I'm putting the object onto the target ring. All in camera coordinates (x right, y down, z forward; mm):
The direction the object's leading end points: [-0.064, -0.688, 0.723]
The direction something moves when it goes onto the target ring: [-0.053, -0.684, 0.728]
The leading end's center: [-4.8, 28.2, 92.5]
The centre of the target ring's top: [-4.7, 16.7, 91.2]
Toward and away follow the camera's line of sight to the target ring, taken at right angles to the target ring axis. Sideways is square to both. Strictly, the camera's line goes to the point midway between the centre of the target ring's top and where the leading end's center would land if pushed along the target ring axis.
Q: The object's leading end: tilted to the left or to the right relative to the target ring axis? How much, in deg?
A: 1° left
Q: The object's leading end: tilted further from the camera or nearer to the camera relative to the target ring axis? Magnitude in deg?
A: 0°
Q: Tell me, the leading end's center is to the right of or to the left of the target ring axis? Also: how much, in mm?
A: 0.3 mm left
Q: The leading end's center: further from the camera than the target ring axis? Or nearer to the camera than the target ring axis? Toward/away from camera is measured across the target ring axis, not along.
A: Further
